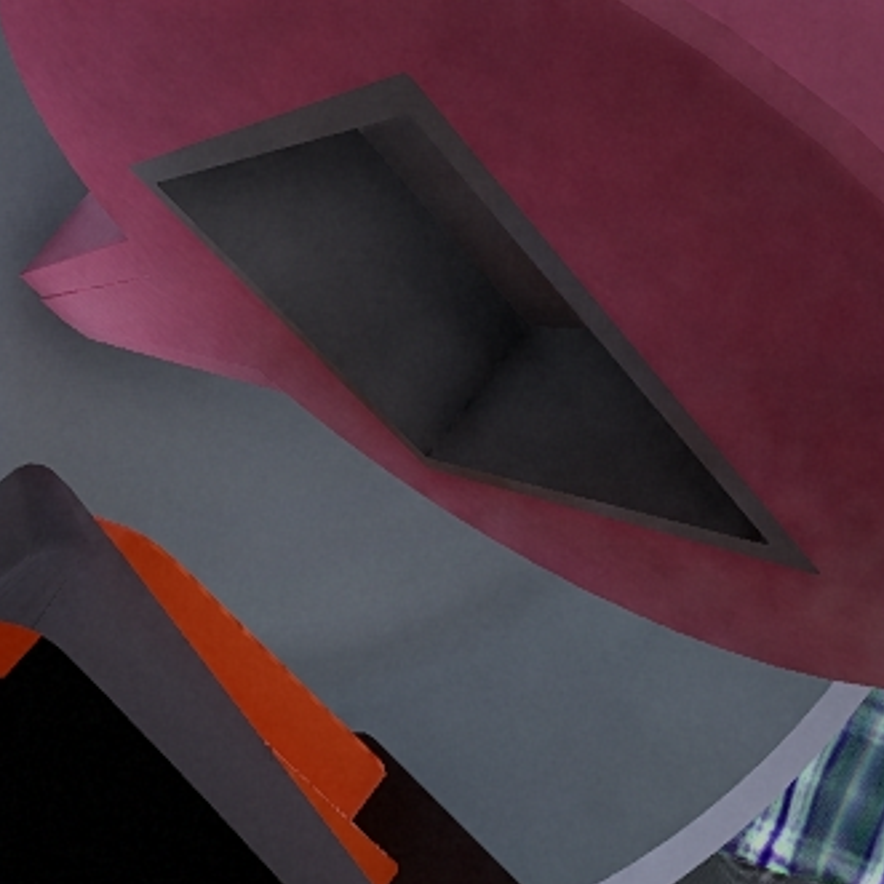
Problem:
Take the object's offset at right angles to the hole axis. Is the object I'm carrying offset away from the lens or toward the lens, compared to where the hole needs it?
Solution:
It's offset away from the lens.
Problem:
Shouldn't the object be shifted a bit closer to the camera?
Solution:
Yes
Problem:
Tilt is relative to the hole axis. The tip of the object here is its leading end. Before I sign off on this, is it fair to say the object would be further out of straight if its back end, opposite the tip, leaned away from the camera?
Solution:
No
